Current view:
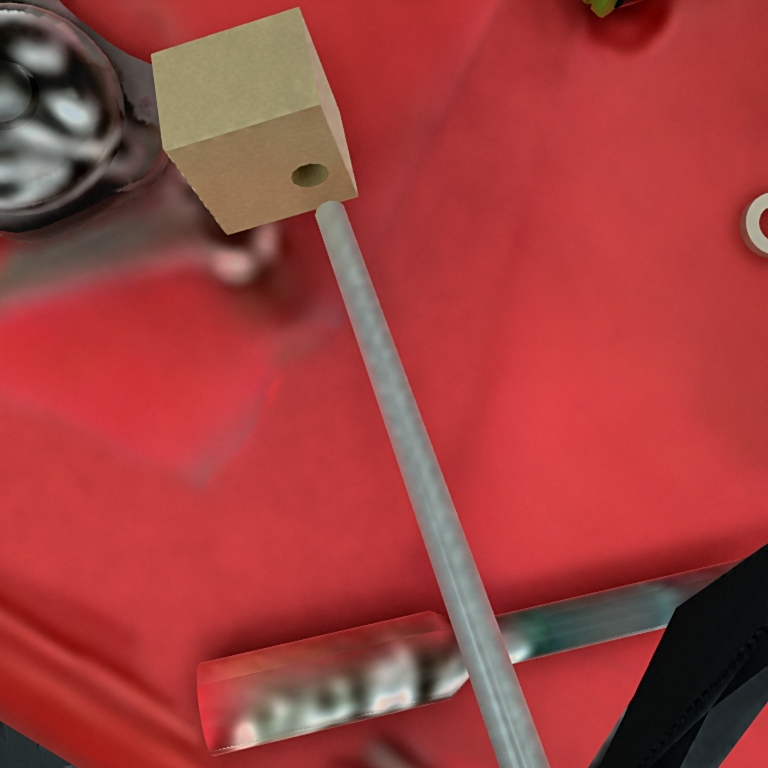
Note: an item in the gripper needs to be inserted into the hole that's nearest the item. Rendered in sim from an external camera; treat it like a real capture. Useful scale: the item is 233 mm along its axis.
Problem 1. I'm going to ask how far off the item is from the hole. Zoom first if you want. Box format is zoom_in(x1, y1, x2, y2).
zoom_in(240, 120, 450, 330)
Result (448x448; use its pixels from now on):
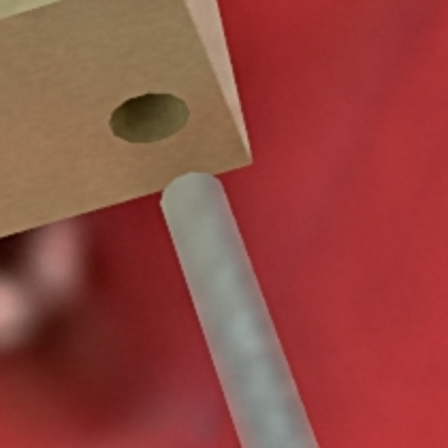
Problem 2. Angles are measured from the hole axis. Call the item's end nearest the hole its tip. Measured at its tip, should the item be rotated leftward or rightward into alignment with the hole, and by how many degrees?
Rightward, 5°
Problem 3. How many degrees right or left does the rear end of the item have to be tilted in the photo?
5° left.
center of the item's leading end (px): [190, 192]
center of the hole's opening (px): [149, 118]
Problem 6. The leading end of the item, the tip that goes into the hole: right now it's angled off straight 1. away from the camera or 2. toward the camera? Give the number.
1
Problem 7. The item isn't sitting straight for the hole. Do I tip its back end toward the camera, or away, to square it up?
Away
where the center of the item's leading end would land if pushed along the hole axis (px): [175, 118]
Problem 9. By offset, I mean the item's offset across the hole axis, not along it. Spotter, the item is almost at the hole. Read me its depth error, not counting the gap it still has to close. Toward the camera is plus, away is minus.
-0.8 mm
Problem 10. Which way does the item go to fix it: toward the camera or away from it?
Toward the camera, 0.8 mm.
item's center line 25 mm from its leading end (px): [247, 358]
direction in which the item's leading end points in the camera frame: [-0.26, -0.77, 0.58]
